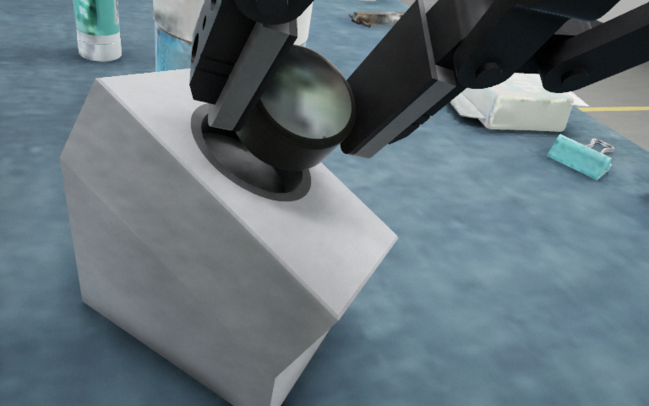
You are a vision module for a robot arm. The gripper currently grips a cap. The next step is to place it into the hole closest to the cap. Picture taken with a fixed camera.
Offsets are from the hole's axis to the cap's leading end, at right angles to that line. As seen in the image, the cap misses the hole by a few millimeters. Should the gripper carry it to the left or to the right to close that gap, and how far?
To the left, 2 mm

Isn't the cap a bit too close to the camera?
No

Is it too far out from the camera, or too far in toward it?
Too far out from the camera, 6 mm.

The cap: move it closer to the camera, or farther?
Closer

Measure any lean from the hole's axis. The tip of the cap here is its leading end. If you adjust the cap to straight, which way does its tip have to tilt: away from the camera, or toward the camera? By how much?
Toward the camera, 26 degrees
